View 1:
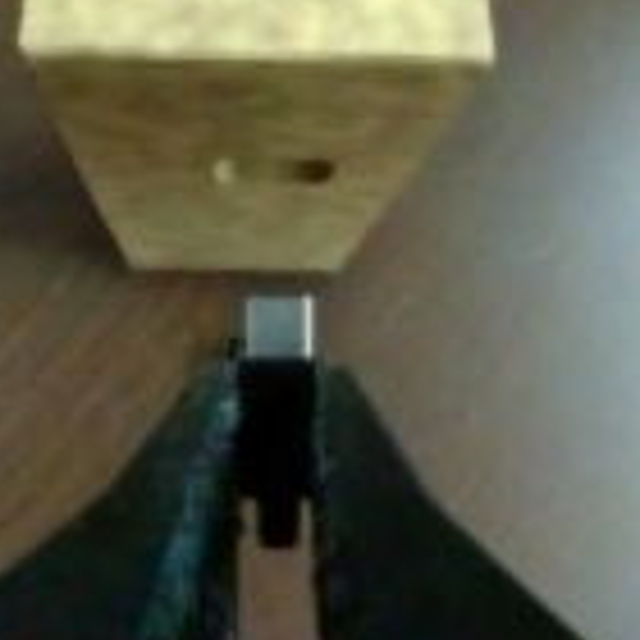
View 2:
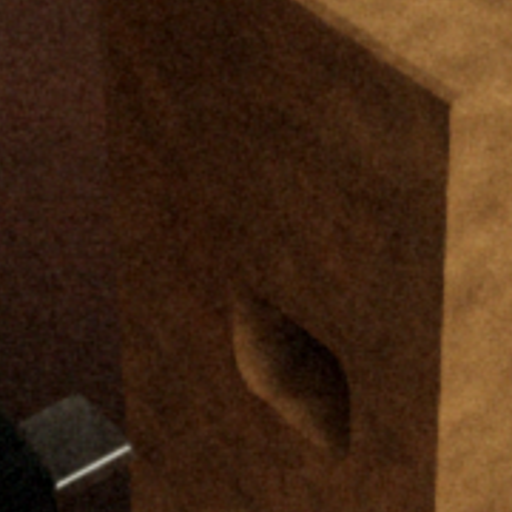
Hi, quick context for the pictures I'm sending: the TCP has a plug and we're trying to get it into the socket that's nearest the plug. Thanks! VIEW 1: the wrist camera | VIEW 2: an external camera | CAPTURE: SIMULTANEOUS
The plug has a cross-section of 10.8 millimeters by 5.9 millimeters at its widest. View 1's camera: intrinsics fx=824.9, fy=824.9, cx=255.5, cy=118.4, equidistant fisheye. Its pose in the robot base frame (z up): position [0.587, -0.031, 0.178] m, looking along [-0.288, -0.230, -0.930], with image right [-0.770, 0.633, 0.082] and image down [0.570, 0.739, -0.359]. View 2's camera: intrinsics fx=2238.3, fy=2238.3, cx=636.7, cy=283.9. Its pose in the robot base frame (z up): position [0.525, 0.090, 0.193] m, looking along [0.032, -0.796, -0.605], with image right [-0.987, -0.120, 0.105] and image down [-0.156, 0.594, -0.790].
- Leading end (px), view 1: [279, 297]
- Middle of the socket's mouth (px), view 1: [274, 172]
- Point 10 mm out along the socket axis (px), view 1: [274, 244]
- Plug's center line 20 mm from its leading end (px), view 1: [279, 456]
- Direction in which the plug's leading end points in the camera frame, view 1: [0.01, -0.96, 0.27]
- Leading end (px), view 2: [106, 425]
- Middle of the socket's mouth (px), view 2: [290, 371]
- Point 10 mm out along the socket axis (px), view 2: [188, 419]
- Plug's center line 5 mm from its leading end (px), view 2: [50, 456]
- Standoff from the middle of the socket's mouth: 17.6 mm
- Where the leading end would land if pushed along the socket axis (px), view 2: [293, 340]
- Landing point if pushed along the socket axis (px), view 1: [279, 164]
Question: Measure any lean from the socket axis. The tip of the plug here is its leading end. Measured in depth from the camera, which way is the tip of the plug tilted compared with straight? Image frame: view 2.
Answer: Toward the camera
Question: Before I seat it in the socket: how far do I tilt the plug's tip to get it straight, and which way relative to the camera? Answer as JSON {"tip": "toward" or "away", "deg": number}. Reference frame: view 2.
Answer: {"tip": "away", "deg": 4}
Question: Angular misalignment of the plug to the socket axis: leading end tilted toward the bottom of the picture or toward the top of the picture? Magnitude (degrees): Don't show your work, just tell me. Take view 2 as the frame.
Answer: 4° up
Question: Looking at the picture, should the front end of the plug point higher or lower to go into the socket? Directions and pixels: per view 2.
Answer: lower
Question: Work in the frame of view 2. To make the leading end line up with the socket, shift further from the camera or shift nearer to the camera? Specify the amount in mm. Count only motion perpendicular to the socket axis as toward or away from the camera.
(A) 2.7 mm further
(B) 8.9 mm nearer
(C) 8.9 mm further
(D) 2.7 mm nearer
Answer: A
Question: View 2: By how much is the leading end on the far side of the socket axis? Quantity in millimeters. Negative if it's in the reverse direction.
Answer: -2.7
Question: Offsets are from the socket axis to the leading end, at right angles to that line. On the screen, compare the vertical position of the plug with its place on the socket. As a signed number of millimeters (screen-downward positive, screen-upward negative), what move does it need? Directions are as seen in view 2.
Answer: +2.2 mm
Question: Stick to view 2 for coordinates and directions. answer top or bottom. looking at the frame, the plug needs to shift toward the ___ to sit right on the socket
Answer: bottom
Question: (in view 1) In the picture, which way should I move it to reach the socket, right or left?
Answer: left
